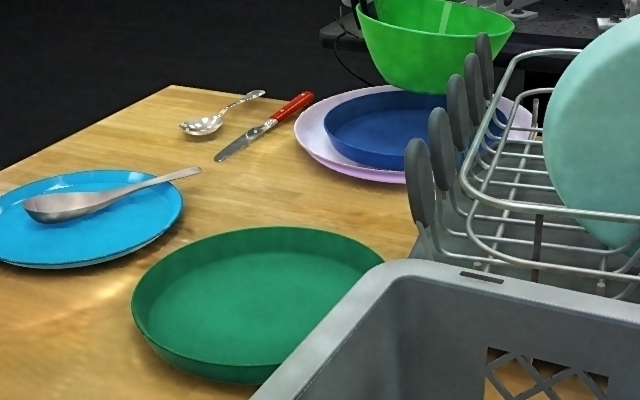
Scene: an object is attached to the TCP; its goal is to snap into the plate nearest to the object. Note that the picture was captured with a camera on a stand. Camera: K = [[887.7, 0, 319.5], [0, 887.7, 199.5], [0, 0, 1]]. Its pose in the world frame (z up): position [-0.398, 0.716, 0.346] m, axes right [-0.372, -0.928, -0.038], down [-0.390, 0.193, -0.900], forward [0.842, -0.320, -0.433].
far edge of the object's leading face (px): [424, 70]
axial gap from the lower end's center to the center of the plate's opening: 30 mm
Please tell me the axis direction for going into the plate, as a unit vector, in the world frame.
[0.00, 0.00, -1.00]
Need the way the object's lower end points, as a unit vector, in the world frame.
[0.03, 0.13, -0.99]
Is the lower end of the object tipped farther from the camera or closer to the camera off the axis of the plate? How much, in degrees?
closer, 1.9°
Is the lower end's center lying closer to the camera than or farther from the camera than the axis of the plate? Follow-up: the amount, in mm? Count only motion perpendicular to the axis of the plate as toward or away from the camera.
Hard to tell from this view: somewhere between 27 mm farther and 39 mm farther. I'd look again from closer, or from another side.
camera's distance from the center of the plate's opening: 90.8 cm
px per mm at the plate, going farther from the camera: 0.4
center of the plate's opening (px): [415, 120]
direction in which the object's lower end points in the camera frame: [-0.09, 0.91, 0.41]
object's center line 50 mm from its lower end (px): [432, 34]
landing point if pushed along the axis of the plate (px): [424, 109]
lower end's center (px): [425, 81]
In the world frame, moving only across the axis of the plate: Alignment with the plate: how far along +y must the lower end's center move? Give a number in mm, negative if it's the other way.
24
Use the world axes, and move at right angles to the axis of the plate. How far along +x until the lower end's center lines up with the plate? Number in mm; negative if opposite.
-25
